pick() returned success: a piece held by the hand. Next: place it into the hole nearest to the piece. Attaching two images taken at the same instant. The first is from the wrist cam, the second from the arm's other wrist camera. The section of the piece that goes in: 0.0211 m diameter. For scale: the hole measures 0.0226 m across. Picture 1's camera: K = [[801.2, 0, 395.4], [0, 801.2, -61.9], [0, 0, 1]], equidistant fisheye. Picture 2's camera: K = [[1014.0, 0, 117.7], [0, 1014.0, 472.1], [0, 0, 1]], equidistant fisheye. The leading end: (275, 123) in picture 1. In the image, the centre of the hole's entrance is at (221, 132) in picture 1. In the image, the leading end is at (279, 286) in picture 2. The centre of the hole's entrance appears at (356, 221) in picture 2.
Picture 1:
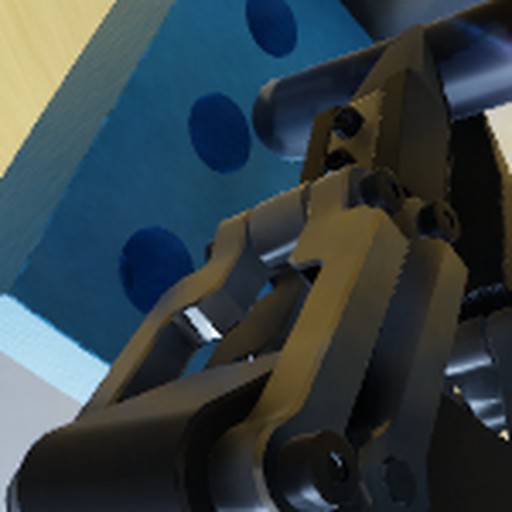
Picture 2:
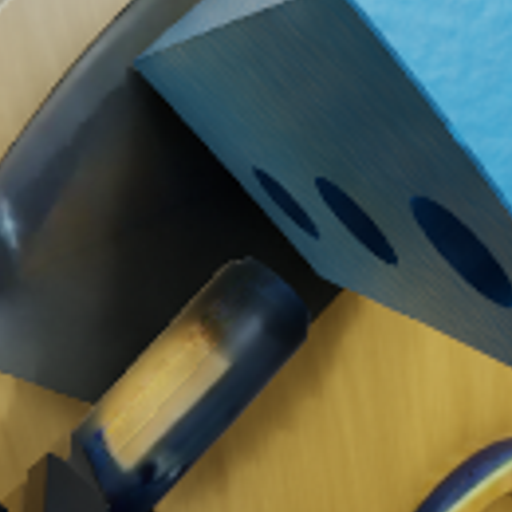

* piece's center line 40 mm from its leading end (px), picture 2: (134, 445)
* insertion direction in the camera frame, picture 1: [-0.81, 0.35, 0.47]
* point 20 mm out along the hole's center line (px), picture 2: (280, 292)
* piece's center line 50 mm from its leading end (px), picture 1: (432, 75)

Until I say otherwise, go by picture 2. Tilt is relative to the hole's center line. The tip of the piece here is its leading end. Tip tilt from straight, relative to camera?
3° away from the camera.

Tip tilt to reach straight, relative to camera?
3° toward the camera.
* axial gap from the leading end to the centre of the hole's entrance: 19.5 mm
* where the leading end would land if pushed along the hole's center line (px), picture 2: (354, 217)
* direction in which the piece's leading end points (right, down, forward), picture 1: [-0.76, 0.35, 0.55]

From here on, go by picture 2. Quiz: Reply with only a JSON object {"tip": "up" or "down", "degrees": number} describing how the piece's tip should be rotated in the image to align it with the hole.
{"tip": "down", "degrees": 4}
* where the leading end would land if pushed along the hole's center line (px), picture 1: (222, 139)
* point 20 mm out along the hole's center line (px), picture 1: (275, 116)
